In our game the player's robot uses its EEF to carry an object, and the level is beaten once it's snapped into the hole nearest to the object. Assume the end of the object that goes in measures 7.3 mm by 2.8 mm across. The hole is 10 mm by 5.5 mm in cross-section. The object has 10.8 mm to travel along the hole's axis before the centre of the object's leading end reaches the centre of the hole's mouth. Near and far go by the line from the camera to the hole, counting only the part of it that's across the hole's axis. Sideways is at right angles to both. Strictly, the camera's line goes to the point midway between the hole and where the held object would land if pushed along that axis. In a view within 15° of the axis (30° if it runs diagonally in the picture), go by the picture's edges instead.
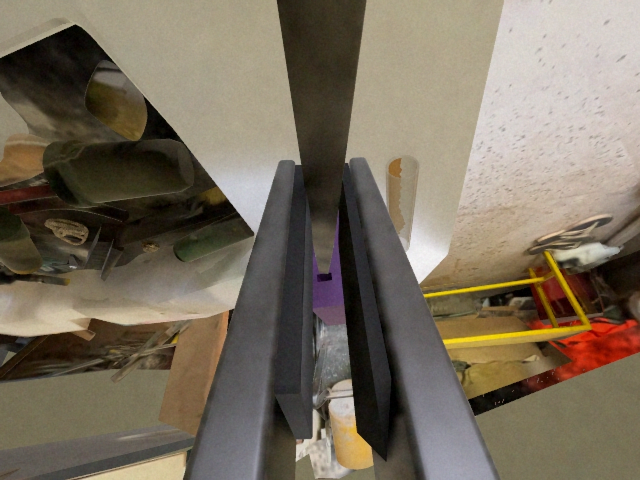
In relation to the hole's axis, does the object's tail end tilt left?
No
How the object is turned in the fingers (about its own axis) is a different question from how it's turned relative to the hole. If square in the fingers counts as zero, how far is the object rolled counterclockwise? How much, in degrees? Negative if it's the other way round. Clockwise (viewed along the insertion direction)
-11
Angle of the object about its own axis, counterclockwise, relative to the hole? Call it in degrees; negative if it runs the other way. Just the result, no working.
-14
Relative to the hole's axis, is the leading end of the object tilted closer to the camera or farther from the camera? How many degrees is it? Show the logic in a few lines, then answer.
Leading end at (323, 271)
50 mm back along its center line: (323, 252)
If it were straight, that would be at (299, 231)
The difference has a component of 27.9 px closer to the camera
At about 1.84 px/mm, that's 27.9 / 1.84 = 15.2 mm
Its tail end leans asin(15.2 / 50) = 18° that way, so its leading end points farther from the camera
Final answer: Farther, 18°
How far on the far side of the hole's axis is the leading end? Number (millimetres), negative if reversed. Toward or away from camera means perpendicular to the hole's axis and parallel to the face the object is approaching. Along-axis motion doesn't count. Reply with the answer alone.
-1.2
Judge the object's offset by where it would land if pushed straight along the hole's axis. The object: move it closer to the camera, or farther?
Farther
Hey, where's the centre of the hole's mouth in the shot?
(324, 277)
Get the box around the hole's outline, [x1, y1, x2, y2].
[316, 272, 332, 282]
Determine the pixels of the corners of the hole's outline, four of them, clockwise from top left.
(316, 274), (331, 272), (332, 280), (317, 282)
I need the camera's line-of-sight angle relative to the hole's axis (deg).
25°
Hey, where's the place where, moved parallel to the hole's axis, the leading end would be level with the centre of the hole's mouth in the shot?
(327, 277)
